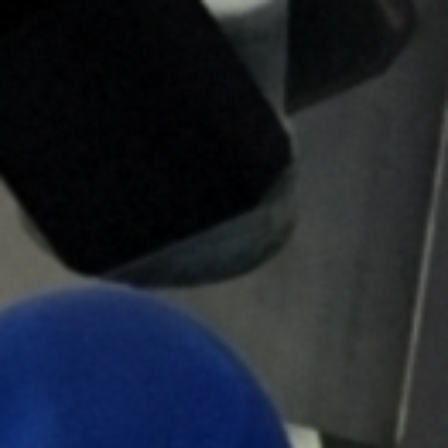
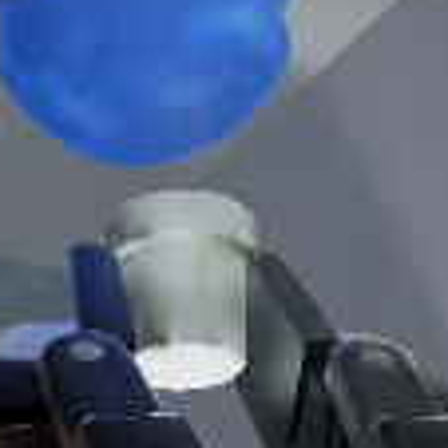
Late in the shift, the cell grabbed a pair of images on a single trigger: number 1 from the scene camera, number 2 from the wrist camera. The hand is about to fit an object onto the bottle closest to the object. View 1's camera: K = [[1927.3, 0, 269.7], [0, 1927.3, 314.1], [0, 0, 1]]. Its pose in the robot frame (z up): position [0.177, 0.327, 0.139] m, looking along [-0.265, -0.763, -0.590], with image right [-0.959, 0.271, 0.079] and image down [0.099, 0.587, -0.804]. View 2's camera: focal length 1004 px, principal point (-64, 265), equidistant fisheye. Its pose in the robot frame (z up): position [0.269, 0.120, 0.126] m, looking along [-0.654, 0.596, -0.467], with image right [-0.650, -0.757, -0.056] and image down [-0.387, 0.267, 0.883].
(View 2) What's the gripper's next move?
Shift the object 3.8 mm towards the camera. Then push it straight on.
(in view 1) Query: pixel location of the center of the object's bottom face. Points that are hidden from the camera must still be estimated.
(156, 207)
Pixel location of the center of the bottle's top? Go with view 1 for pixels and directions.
(106, 340)
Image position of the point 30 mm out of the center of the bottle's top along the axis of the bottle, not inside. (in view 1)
(116, 61)
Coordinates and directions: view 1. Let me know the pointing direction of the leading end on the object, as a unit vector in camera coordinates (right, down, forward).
[-0.09, 0.79, 0.60]
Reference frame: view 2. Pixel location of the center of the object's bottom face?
(178, 228)
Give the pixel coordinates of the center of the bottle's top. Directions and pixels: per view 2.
(162, 142)
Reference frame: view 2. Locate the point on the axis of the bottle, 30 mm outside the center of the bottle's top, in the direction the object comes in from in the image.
(172, 301)
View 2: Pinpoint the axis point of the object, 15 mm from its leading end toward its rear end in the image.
(182, 311)
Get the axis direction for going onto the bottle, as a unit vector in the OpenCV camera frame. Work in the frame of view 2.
[0.06, -0.88, 0.47]
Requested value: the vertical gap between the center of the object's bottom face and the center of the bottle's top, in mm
14.8
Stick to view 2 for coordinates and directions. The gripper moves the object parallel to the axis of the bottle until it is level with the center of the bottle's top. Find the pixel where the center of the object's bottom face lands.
(172, 154)
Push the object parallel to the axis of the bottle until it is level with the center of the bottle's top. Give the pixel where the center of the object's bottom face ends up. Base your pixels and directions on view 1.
(149, 337)
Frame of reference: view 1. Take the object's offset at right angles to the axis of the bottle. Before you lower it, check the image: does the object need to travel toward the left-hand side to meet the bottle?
Yes
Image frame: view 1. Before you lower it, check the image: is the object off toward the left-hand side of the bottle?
No
